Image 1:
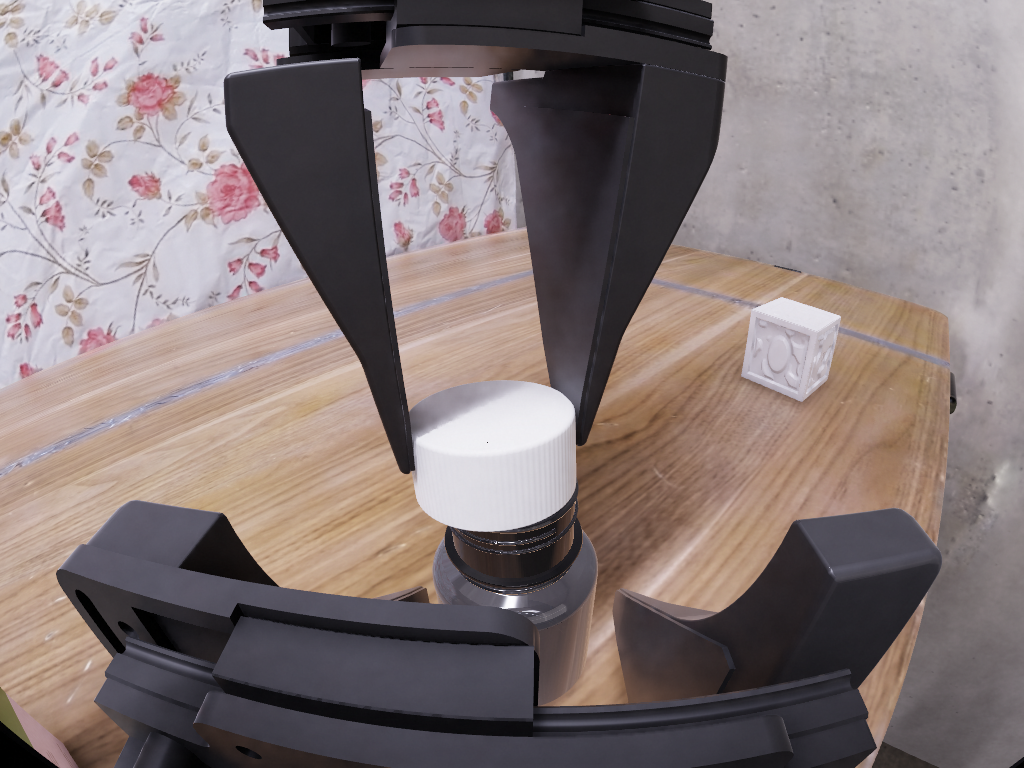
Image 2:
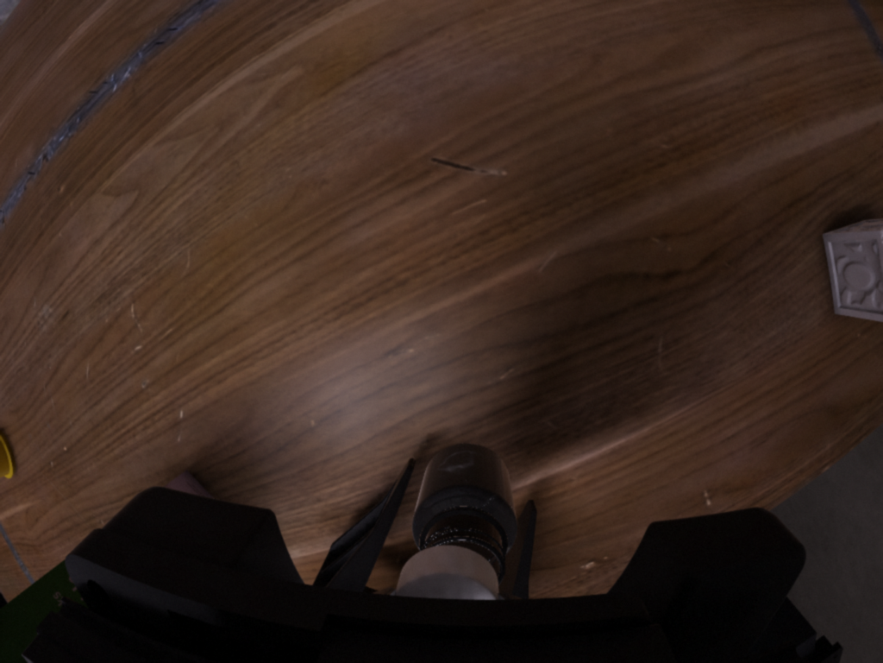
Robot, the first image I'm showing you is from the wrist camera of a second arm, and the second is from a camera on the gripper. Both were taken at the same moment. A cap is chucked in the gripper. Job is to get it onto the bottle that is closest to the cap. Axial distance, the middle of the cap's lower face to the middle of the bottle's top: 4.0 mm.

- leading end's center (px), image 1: [495, 482]
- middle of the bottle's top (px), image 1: [510, 482]
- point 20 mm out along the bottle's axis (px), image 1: [507, 411]
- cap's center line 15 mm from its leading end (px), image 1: [490, 424]
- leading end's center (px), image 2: [448, 585]
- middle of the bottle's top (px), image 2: [461, 572]
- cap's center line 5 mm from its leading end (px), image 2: [447, 592]
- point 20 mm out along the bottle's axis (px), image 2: [459, 607]
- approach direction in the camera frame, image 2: [0.08, -0.14, 0.99]
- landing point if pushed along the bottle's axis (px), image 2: [449, 578]
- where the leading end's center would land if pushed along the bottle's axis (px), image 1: [496, 495]

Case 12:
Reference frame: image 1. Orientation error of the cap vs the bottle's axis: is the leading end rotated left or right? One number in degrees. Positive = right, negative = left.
1

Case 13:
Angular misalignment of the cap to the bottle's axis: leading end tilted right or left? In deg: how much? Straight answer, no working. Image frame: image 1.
right, 1°

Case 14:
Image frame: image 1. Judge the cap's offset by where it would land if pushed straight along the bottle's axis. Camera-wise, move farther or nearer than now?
Farther

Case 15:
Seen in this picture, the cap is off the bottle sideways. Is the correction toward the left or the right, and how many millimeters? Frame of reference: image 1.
Toward the right, 4 mm

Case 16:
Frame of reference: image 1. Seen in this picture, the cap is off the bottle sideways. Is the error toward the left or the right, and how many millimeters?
Toward the left, 4 mm
